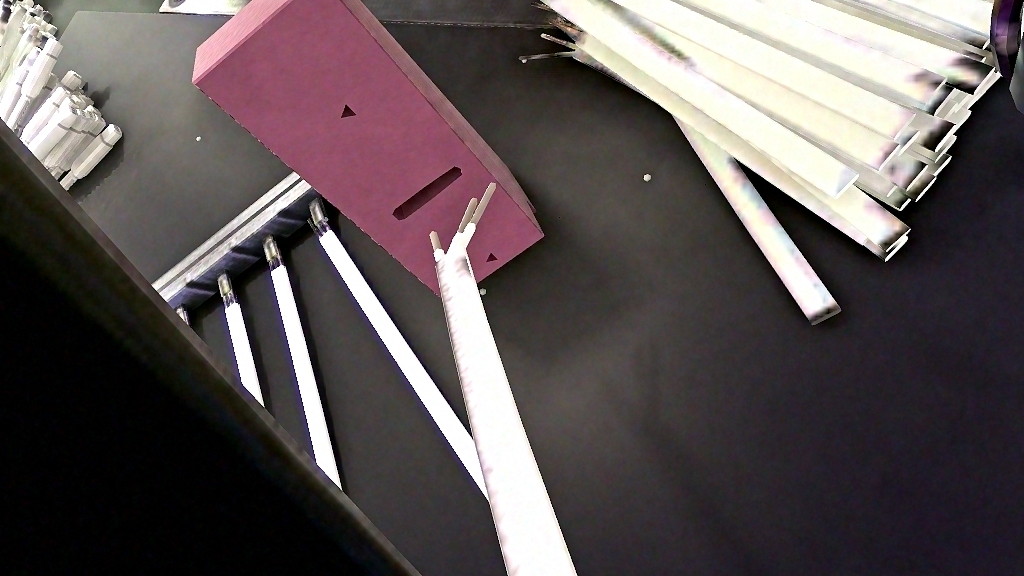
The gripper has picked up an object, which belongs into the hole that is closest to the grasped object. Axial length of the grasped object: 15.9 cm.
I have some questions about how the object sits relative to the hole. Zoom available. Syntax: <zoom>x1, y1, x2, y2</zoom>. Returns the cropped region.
<zoom>220, 60, 730, 570</zoom>
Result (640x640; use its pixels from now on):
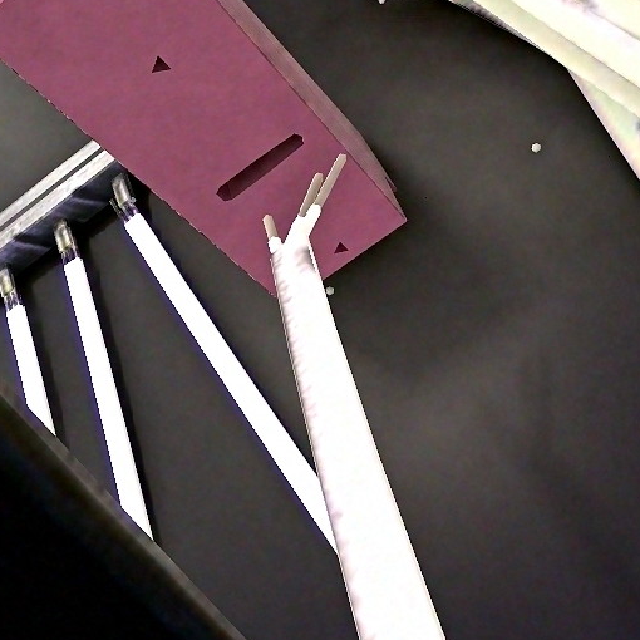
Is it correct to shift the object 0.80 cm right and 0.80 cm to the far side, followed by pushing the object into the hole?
No. That move goes the wrong way. Swing the object's tail end 14 degrees to the far side, pivoting on its leading end. Move the object 0.80 cm left and 0.80 cm to the far side. Then guide it straight in.
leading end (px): (305, 188)
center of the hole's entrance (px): (260, 167)
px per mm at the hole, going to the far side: 3.4
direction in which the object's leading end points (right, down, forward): [-0.21, -0.45, 0.87]
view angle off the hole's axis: 34 degrees
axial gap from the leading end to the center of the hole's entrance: 2.47 cm
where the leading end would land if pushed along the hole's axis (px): (282, 130)
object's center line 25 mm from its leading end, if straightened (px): (332, 259)
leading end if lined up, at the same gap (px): (280, 227)
